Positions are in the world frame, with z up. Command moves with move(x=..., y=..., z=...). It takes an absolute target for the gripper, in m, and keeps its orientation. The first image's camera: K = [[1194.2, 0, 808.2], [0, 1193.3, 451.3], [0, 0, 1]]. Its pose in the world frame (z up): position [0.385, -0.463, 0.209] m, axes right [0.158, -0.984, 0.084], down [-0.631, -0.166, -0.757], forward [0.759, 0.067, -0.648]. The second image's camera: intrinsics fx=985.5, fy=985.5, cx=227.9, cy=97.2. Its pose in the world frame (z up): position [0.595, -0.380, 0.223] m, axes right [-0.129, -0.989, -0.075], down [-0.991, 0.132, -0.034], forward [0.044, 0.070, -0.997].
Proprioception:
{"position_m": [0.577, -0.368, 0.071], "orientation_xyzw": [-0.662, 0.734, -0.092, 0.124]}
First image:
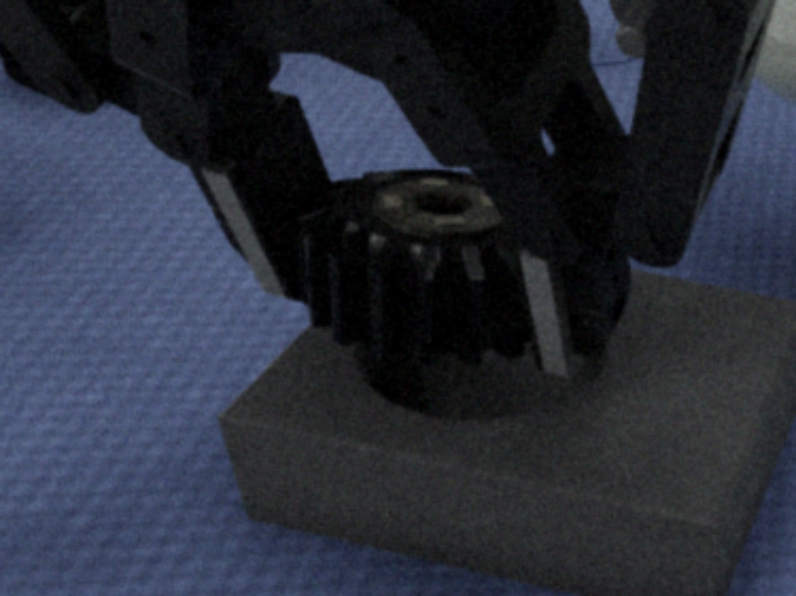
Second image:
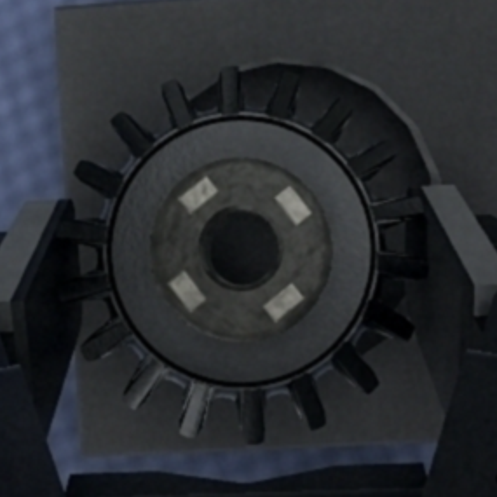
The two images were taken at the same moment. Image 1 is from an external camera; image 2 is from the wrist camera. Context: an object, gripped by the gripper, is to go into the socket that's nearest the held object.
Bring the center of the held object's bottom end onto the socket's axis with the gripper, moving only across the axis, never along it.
move(x=0.581, y=-0.375, z=0.071)
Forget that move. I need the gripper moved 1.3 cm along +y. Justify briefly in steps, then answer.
Now at [0.577, -0.368, 0.071]
Move by [0.000, 0.013, 0.000]
x: 0.577 + 0.000 = 0.577
y: -0.368 + 0.013 = -0.355
z: 0.071 + 0.000 = 0.071
So: move(x=0.577, y=-0.355, z=0.071)
